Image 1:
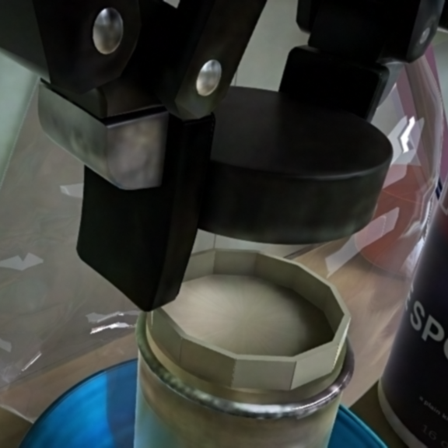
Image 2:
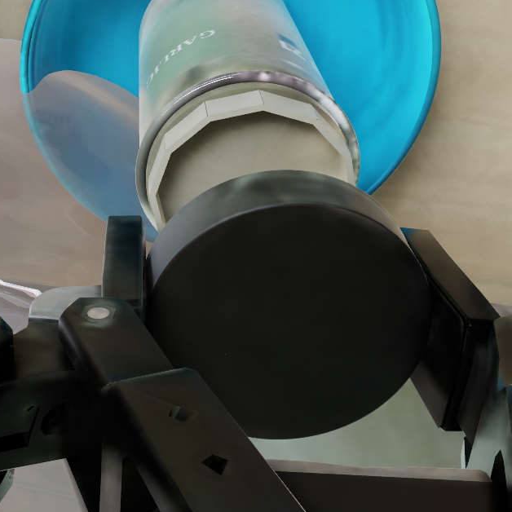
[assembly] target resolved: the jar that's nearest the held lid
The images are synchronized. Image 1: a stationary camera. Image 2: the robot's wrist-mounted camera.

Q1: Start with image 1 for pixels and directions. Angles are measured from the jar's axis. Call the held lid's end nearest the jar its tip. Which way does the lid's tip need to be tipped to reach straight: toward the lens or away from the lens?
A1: Toward the lens, by 3°.
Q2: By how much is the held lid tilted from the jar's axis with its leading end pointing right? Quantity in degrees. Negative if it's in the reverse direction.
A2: -3
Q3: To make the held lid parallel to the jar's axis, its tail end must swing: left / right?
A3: Left
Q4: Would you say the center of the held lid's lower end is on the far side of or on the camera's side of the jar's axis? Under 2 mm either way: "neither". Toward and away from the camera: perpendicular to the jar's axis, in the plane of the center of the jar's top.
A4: neither
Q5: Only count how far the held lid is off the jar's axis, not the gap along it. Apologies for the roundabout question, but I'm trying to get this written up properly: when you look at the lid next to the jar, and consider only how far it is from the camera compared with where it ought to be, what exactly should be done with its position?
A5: Move it closer to the camera
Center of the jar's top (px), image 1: (248, 295)
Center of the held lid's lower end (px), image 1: (247, 179)
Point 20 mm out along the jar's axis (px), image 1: (260, 215)
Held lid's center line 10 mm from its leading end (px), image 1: (256, 133)
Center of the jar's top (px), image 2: (252, 199)
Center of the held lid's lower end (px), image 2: (274, 291)
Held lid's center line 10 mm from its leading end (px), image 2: (284, 322)
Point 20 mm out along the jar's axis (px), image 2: (265, 252)
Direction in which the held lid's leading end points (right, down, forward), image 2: [0.03, -0.41, 0.91]
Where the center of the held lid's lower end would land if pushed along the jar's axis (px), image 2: (256, 214)
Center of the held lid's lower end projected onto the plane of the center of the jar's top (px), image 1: (231, 290)
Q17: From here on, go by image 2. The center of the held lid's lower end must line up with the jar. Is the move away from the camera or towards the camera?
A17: Towards
